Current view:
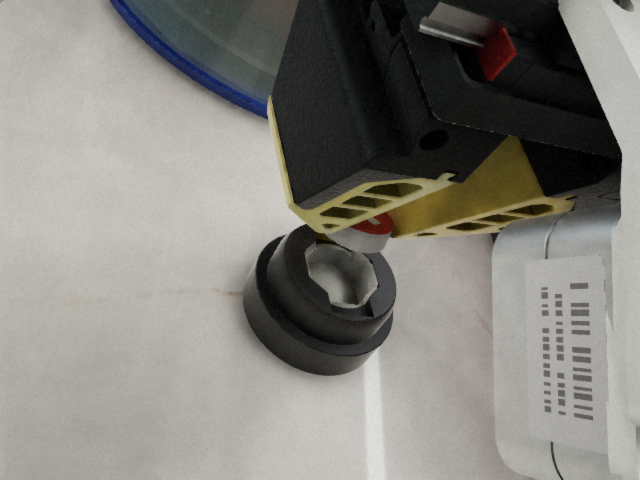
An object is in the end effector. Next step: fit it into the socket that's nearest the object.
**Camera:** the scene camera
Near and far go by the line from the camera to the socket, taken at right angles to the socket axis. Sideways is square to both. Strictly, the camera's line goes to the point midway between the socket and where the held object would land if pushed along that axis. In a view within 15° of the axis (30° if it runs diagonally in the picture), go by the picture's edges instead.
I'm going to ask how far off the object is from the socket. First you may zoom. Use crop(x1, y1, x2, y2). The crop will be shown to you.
crop(230, 210, 410, 390)
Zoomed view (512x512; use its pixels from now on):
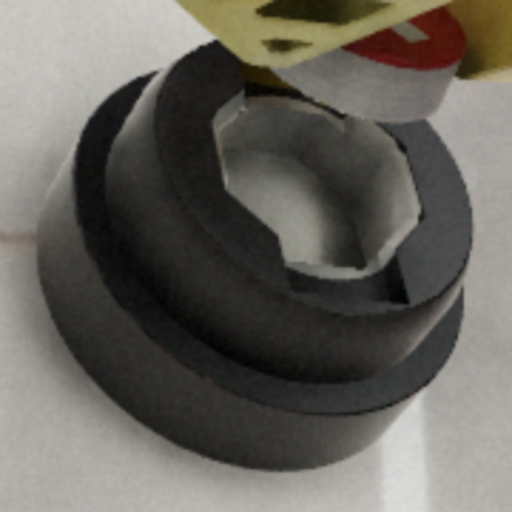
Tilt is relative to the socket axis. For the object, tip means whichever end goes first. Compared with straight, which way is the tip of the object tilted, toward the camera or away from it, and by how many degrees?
Toward the camera, 12°
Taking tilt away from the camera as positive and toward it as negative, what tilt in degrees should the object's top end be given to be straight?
-12°
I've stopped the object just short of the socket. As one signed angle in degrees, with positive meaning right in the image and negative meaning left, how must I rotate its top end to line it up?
11°
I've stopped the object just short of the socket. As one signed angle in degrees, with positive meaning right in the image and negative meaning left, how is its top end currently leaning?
-11°
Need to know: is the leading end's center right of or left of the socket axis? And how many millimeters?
5.0 mm left
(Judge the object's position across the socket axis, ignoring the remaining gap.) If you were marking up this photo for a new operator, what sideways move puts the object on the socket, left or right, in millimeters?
Right, 5.0 mm
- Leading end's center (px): (347, 67)
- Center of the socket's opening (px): (322, 179)
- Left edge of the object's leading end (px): (258, 25)
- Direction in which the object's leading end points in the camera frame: [-0.33, 0.83, 0.46]
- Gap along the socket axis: 15.7 mm
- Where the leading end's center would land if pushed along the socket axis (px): (287, 154)
